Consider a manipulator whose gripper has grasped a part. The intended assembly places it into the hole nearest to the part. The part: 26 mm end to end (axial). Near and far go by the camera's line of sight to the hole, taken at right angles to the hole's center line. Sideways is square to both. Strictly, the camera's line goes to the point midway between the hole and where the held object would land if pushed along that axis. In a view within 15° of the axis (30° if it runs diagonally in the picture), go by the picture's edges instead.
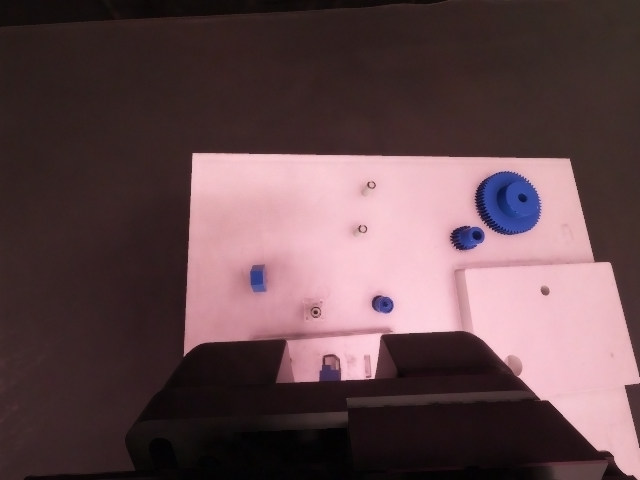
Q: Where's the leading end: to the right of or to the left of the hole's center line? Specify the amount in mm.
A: left, 4.1 mm
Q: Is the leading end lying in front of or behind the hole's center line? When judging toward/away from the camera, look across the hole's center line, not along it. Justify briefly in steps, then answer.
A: Leading end at x=329, y=378, hole at x=331, y=369
Gap along the axis ≈ 27.6 mm
Pushed straight in, it lands at x=323, y=364
Its miss has a component of 8.6 px toward the viewer
Scale that way ≈ 1.36 px/mm
Offset = 8.6 / 1.36 = 6.3 mm
Answer: in front
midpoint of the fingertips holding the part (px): x=328, y=391
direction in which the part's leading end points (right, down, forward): [0.00, 0.05, 1.00]
